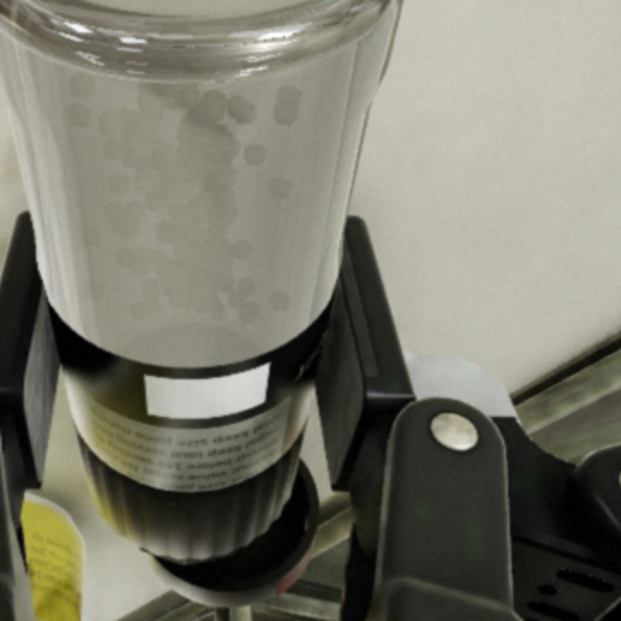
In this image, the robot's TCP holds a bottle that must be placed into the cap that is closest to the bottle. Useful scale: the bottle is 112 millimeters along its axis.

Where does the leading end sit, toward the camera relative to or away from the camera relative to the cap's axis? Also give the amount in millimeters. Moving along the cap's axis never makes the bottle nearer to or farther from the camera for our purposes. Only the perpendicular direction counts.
0 mm

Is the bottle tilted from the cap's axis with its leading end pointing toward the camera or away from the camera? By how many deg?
1° toward

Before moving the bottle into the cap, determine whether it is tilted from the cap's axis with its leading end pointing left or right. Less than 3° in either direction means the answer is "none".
none

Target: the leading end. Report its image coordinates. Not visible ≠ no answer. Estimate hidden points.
x=190, y=485

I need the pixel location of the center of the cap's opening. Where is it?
x=226, y=500

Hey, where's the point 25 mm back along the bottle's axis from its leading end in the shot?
x=189, y=422

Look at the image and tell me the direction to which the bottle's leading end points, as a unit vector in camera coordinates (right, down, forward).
[0.01, 0.64, 0.77]

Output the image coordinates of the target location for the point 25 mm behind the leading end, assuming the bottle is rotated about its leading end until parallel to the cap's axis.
x=187, y=423

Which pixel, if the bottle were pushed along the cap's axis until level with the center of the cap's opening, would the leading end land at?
x=190, y=502
